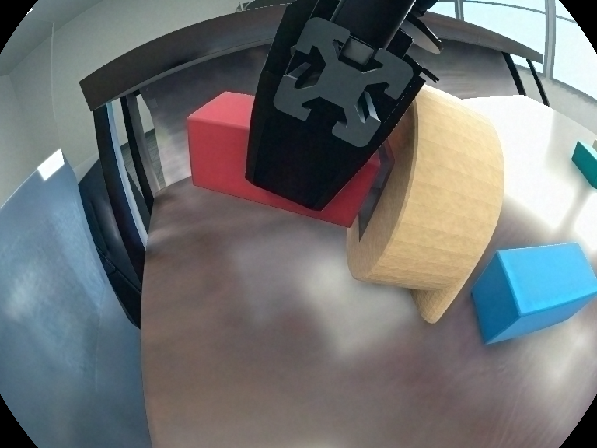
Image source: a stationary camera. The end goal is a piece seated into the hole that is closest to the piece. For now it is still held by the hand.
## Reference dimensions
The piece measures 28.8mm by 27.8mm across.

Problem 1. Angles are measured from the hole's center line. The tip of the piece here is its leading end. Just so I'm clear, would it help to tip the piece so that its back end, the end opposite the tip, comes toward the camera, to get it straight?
No
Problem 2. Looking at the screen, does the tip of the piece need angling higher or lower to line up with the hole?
Higher
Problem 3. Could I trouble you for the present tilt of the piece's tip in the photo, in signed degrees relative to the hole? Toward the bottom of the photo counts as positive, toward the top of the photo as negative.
+5°
